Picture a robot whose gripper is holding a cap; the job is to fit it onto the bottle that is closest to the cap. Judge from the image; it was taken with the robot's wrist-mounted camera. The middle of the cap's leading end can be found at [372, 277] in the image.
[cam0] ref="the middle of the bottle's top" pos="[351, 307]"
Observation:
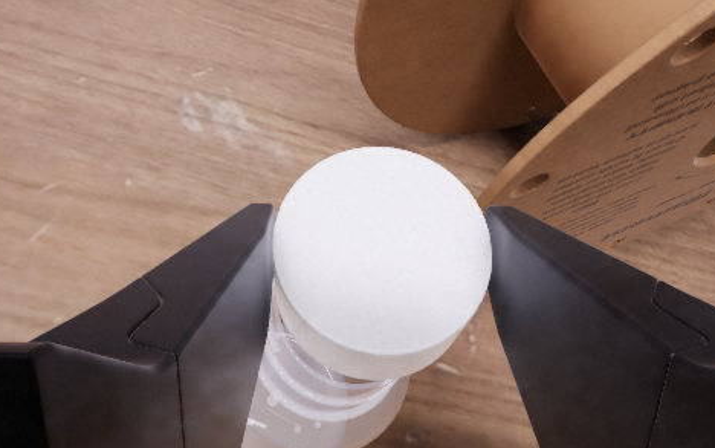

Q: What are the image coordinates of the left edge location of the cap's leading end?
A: [274, 272]
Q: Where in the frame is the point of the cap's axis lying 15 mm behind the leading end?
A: [381, 247]
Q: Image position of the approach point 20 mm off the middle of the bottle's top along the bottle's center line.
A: [386, 265]
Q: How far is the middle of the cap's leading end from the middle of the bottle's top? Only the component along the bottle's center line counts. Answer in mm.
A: 8.5 mm
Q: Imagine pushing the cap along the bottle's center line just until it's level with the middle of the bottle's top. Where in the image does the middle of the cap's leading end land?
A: [358, 294]
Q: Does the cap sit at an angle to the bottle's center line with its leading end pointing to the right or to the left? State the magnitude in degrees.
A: Right, 14 degrees
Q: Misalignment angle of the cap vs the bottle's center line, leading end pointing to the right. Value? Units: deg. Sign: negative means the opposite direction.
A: 14
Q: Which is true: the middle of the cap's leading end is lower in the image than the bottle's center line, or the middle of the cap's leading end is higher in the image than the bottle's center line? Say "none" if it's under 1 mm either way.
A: Higher
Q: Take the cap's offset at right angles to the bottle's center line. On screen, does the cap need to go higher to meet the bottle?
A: No
